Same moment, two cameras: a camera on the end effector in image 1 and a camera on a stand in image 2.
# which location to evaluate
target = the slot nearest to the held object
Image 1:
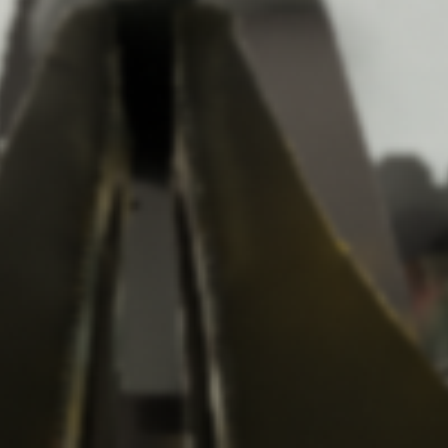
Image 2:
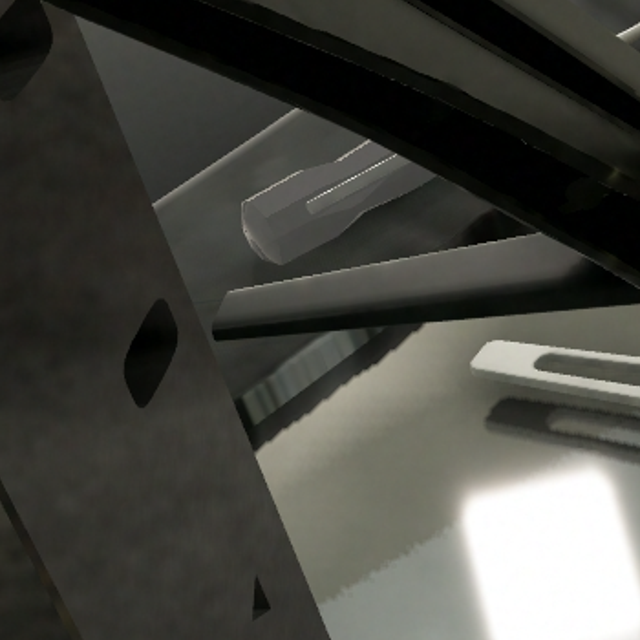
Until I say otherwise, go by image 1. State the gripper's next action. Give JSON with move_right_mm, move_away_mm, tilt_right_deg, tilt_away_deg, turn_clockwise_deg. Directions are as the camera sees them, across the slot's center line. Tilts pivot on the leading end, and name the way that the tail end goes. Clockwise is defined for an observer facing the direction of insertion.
{"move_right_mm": 4.2, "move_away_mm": 0.5, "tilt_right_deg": 1, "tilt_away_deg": -1, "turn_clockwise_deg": 0}
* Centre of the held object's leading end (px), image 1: [152, 386]
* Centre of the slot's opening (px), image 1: [188, 414]
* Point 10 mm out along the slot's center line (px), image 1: [190, 365]
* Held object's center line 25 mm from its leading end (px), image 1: [149, 242]
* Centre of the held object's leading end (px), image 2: [222, 316]
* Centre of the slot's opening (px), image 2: [151, 352]
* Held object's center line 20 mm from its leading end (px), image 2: [426, 287]
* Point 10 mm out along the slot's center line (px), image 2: [246, 339]
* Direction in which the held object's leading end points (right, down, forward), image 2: [-0.86, 0.09, 0.51]
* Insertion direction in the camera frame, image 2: [-0.85, 0.09, 0.52]
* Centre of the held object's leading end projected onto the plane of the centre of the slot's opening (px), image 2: [163, 324]
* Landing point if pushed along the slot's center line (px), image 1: [152, 417]
